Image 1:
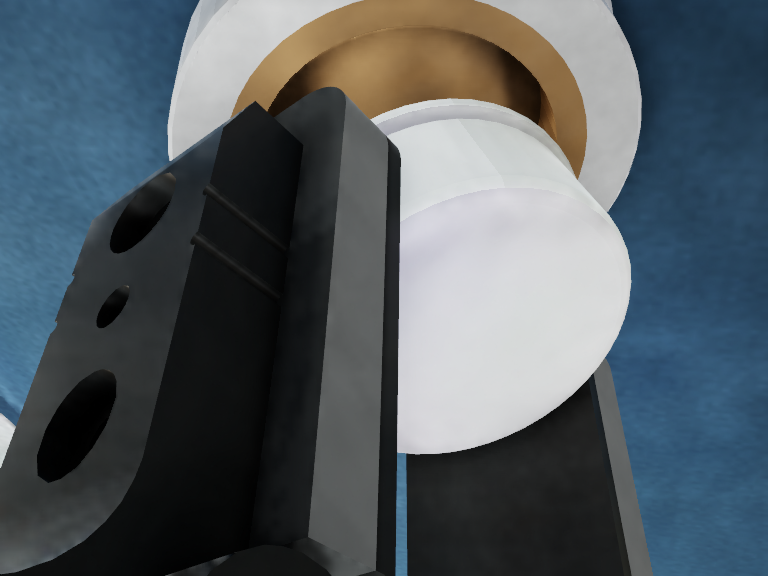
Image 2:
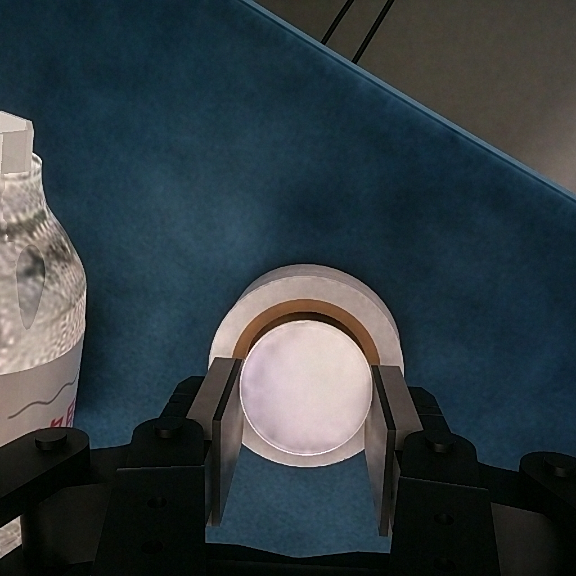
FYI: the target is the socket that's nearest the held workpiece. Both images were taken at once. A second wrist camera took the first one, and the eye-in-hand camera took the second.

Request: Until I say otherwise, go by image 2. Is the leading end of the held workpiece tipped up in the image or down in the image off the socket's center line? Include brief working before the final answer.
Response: Leading end at [305, 384]
10 mm back along its center line: [305, 386]
If it were straight, that would be at [304, 396]
The difference has a component of 9.9 px up in the image
At about 4.28 px/mm, that's 9.9 / 4.28 = 2.3 mm
Its tail end leans asin(2.3 / 10) = 13° that way, so its leading end points down in the image
Answer: down
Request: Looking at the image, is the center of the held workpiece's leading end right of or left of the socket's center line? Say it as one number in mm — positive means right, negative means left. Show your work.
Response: Leading end at [305, 384], socket at [305, 373]
Gap along the axis ≈ 13.6 mm
Pushed straight in, it lands at [306, 371]
Its miss has a component of 1.3 px right
Scale that way ≈ 3.79 px/mm
Offset = 1.3 / 3.79 = 0.3 mm
Answer: 0.3
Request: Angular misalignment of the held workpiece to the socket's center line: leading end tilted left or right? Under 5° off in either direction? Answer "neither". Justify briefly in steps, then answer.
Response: Leading end at [305, 384]
10 mm back along its center line: [305, 386]
If it were straight, that would be at [304, 396]
The difference has a component of 1.2 px right
At about 4.39 px/mm, that's 1.2 / 4.39 = 0.3 mm
Its tail end leans asin(0.3 / 10) = 2° that way, so its leading end points left
Answer: neither
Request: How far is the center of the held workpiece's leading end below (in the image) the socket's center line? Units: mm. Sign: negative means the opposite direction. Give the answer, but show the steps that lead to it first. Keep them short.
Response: Leading end at [305, 384], socket at [305, 373]
Gap along the axis ≈ 13.6 mm
Pushed straight in, it lands at [306, 371]
Its miss has a component of 2.3 px up in the image
Scale that way ≈ 3.71 px/mm
Offset = 2.3 / 3.71 = 0.6 mm
Answer: -0.6
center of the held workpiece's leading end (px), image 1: [427, 248]
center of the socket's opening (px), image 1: [407, 166]
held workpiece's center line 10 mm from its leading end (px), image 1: [462, 309]
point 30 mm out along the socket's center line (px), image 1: [441, 380]
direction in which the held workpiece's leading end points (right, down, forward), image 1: [-0.26, -0.59, 0.77]
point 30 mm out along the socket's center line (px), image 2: [302, 407]
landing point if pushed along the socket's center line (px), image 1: [414, 165]
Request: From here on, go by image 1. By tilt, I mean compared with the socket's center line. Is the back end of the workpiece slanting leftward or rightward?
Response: It slants rightward.
